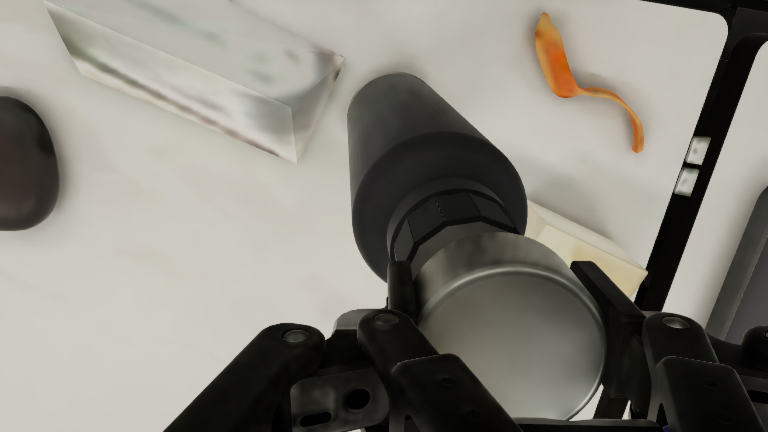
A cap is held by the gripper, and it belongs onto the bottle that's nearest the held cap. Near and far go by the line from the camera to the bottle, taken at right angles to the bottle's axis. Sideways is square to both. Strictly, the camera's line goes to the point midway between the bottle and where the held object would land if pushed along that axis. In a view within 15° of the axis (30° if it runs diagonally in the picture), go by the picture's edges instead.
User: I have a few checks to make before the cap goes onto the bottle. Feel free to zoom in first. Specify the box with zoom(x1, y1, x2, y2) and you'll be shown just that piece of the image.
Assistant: zoom(330, 152, 610, 432)
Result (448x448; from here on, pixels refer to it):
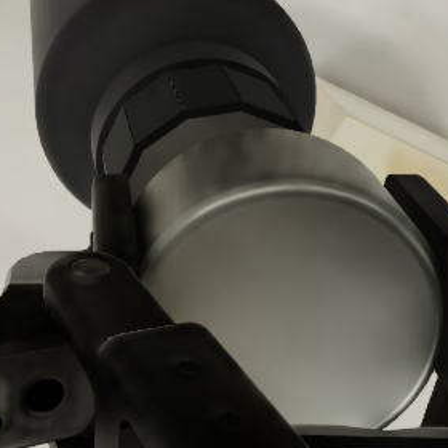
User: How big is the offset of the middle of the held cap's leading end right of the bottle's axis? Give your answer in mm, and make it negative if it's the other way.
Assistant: 1.9
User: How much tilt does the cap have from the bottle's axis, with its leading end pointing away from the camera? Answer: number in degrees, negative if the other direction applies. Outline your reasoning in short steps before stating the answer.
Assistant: If it were straight, the cap would be seen about 34° from end-on
It's seen about 28° from end-on
Its back end leans 34 - 28 = 6° closer to the camera, so its leading end points farther from the camera
Final answer: 6
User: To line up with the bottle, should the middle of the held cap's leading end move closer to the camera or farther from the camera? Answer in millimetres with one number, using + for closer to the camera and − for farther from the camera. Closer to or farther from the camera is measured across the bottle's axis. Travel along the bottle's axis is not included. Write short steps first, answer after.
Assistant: Leading end at [260, 260], bottle at [222, 205]
Gap along the axis ≈ 18.3 mm
Pushed straight on, it lands at [236, 211]
Its miss has a component of 11.4 px farther from the camera
Scale that way ≈ 4.43 px/mm
Offset = 11.4 / 4.43 = 2.6 mm
Final answer: 2.6
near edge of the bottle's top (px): [177, 113]
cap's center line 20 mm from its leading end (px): [280, 318]
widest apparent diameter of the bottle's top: 222 px
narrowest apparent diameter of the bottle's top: 192 px
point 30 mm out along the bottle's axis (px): [261, 290]
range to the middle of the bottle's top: 17.7 cm
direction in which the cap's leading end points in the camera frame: [0.03, -0.29, 0.96]
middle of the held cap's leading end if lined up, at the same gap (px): [244, 253]
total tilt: 7°
